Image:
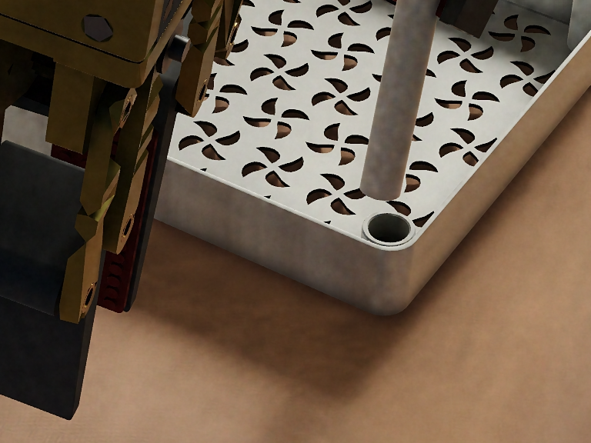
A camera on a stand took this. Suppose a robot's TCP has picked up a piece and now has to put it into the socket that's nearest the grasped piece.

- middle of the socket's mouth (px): (388, 227)
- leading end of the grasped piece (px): (379, 191)
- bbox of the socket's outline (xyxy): [367, 214, 409, 241]
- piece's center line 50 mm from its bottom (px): (411, 35)
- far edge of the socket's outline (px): (389, 214)
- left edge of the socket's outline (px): (367, 226)
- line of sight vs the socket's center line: 49 degrees
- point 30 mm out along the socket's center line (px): (395, 150)
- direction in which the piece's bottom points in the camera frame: [-0.16, 0.87, 0.47]
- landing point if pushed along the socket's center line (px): (376, 226)
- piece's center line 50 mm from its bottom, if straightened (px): (391, 54)
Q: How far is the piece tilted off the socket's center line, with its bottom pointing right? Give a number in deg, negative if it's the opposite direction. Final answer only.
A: -6
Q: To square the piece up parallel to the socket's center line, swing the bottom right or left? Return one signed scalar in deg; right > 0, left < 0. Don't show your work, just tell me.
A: 6
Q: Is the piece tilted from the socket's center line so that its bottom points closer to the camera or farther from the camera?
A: closer
